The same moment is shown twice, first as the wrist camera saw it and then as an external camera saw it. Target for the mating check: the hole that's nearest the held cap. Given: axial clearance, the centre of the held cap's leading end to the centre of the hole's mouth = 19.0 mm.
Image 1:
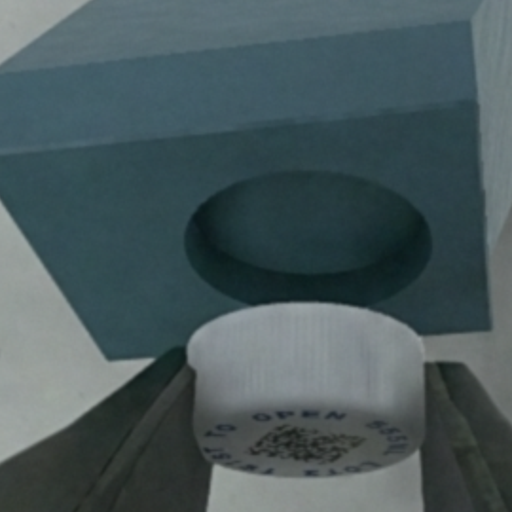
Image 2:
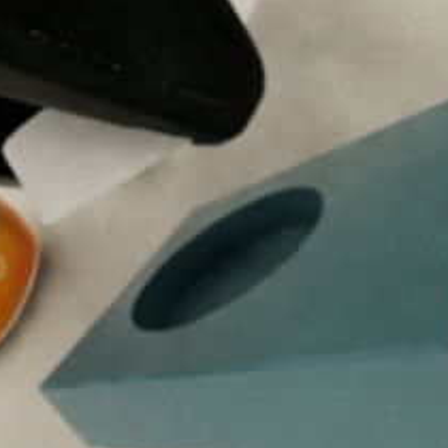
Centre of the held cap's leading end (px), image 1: [305, 352]
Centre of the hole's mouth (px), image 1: [308, 249]
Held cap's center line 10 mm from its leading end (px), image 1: [305, 426]
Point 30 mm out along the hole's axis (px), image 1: [305, 443]
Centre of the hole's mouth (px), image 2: [221, 254]
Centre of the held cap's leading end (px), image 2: [134, 170]
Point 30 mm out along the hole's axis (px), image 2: [105, 95]
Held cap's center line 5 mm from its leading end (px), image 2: [116, 140]
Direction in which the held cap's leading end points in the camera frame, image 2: [0.51, 0.85, 0.14]
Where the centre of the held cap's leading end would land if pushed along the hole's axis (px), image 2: [207, 270]
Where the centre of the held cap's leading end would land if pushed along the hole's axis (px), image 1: [307, 233]
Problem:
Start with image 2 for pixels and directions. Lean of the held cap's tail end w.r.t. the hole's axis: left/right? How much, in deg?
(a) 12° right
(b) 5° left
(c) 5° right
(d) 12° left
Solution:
c
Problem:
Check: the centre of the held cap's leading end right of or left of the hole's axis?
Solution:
Left
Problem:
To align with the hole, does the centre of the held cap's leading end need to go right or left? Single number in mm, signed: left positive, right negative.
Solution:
-3.1
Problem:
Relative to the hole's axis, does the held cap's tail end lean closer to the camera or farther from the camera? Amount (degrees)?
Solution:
4° farther
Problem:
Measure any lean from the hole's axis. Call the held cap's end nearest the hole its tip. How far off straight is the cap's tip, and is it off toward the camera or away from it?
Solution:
4°, toward the camera
